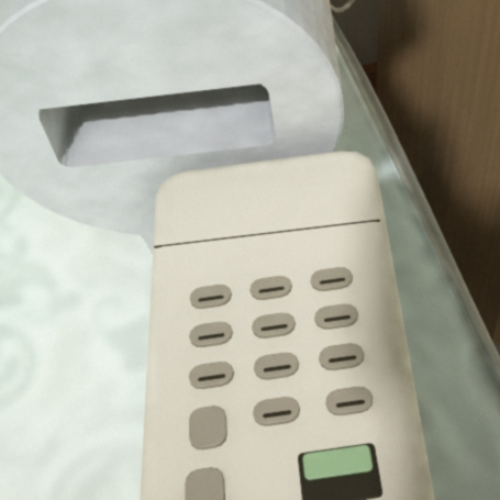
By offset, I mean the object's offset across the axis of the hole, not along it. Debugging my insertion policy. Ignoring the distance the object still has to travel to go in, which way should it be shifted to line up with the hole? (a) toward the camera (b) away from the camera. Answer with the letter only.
a

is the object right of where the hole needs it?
yes

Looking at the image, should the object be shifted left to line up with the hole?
Yes

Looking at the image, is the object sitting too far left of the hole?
No

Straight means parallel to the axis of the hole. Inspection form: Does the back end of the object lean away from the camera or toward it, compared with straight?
The back end leans 4.6° toward the camera.

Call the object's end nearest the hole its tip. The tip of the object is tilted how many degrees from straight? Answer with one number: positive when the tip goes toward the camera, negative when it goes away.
-4.6°

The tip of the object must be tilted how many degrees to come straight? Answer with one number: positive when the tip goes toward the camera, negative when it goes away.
+4.6°
